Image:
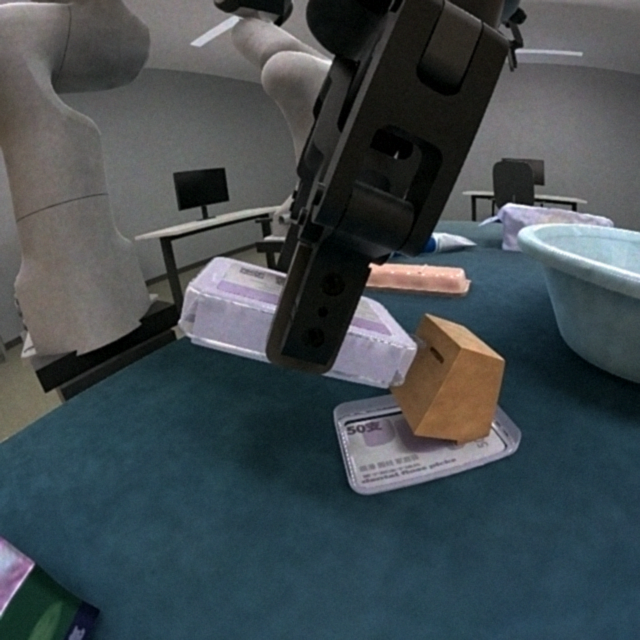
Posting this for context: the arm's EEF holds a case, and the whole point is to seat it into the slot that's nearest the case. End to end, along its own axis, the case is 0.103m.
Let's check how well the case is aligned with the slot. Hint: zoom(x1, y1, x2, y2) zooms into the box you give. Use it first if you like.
zoom(330, 270, 460, 400)
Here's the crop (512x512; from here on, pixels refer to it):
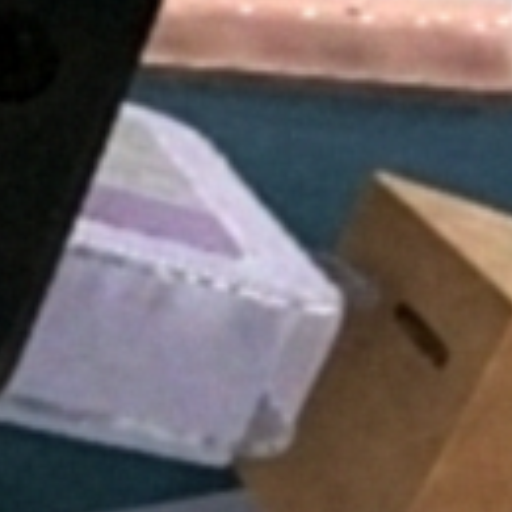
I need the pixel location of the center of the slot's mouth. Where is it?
(420, 333)
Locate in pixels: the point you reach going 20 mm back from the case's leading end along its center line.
(226, 247)
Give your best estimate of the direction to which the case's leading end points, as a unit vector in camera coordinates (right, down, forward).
[0.94, 0.25, 0.22]
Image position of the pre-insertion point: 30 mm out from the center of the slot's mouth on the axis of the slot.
(186, 269)
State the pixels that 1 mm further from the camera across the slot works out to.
5.0
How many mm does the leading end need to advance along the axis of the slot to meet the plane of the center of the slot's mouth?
1.8 mm
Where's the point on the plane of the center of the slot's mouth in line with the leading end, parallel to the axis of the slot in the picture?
(385, 291)
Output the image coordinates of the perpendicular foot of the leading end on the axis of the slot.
(408, 330)
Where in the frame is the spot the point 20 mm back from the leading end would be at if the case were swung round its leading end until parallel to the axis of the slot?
(227, 245)
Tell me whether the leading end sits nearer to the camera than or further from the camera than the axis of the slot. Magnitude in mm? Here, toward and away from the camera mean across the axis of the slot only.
9.5 mm further
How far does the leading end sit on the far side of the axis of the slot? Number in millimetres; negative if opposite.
9.5
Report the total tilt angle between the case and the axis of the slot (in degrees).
1
